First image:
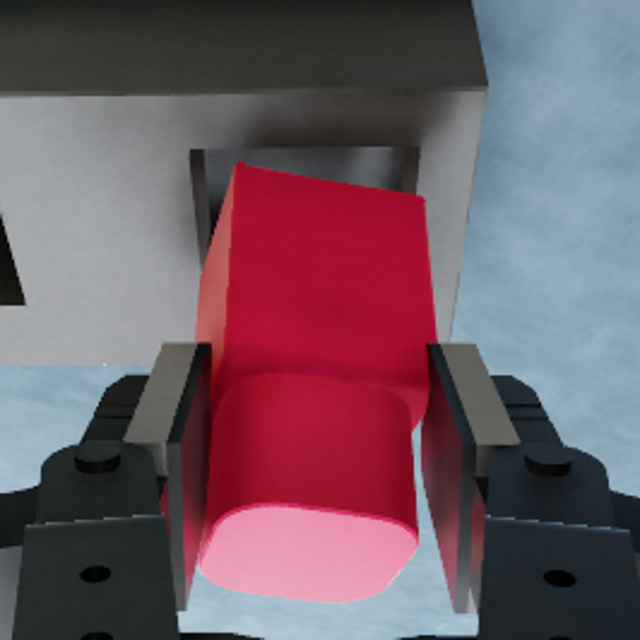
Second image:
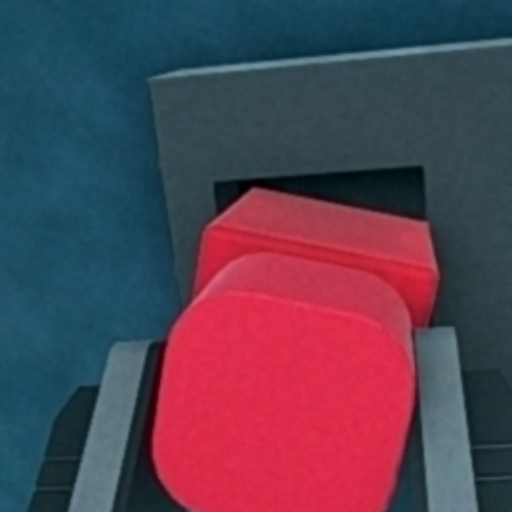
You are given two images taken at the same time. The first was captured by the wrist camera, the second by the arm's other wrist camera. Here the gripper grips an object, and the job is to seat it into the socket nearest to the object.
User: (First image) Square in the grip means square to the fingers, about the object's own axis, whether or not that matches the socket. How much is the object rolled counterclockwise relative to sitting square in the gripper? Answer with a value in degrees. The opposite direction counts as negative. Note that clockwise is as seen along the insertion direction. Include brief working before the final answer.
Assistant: Across its leading end, its midline runs from [216, 225] to [395, 257]
Square in the fingers, that would run from [214, 241] to [400, 241]
So it's rolled about 15° clockwise
So: -15
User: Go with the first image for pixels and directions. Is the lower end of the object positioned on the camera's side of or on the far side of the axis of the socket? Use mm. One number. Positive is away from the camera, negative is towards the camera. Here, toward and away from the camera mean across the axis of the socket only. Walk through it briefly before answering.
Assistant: The first image: leading end at [307, 241], socket at [304, 231]
The second image: leading end at [322, 290], socket at [325, 275]
Let g be the gap along the axis, d the offset away from the first image's camera, and s the offset to the right in the first image
s ≈ 0.4 mm
In the first image it looks 1.7 mm out along the axis: 0.7 g + 0.72 d = 1.7
In the second image it looks 2.7 mm out along the axis: 0.31 g - 0.89 d + 0.33 s = 2.7
Solving: g = 4.0 mm, d = -1.5 mm
So: -1.5
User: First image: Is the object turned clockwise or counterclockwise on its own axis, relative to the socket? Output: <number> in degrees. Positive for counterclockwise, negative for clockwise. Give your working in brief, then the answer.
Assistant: Across its leading end, its midline runs from [216, 225] to [395, 257]
Matched to the socket, that would run from [214, 241] to [400, 241]
So it's rolled about 15° clockwise
So: -15
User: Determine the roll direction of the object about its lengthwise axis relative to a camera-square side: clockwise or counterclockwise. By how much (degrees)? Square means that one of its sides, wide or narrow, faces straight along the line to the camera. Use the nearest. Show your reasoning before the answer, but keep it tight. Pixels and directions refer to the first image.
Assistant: Across its leading end, its midline runs from [216, 225] to [395, 257]
Square to the camera, that would run from [214, 241] to [400, 241]
So it's rolled about 15° clockwise
So: clockwise, 15°
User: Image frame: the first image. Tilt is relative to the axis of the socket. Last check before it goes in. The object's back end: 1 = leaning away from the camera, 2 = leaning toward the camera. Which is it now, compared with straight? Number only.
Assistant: 1
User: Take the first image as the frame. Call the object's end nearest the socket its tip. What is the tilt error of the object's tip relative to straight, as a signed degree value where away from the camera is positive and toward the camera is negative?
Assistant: -4°
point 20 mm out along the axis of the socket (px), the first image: [305, 318]
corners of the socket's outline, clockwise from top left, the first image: [188, 149], [421, 146], [405, 303], [204, 304]
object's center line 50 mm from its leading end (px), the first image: [306, 506]
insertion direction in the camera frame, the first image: [0.02, -0.74, 0.67]
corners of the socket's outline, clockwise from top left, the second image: [212, 181], [424, 165], [435, 366], [236, 374]
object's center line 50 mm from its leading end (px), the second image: [288, 396]
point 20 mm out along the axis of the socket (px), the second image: [315, 313]
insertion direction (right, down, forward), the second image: [0.12, -0.29, 0.95]
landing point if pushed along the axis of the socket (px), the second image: [324, 283]
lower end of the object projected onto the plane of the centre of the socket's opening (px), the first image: [306, 225]
